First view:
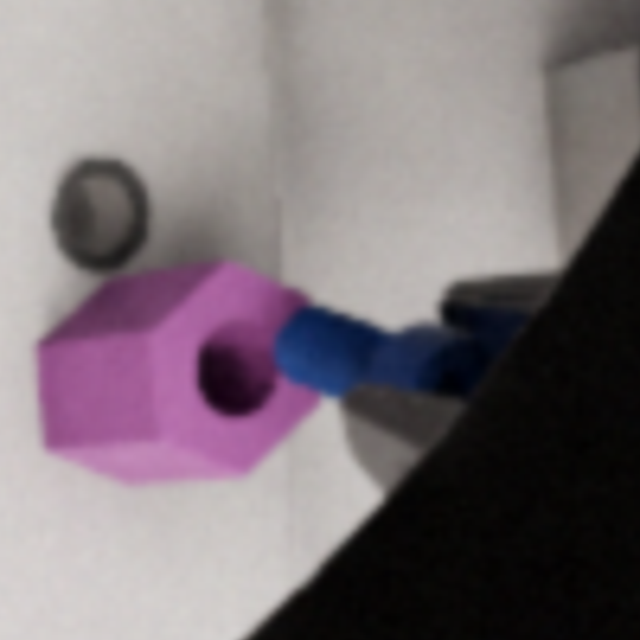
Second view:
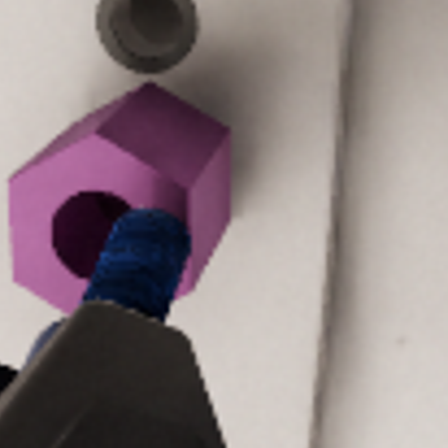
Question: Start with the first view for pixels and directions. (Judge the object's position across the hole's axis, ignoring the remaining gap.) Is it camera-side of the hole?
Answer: No.

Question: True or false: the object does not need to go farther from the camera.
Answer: True

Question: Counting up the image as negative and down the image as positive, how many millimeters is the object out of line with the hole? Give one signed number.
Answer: -1.7 mm

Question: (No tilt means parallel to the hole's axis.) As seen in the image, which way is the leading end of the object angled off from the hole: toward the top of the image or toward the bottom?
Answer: top

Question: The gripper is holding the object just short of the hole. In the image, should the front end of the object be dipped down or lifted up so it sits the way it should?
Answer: down

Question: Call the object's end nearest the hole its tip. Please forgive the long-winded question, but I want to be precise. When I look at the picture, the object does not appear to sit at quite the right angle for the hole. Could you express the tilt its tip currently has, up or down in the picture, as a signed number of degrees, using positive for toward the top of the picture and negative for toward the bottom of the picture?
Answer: +16°
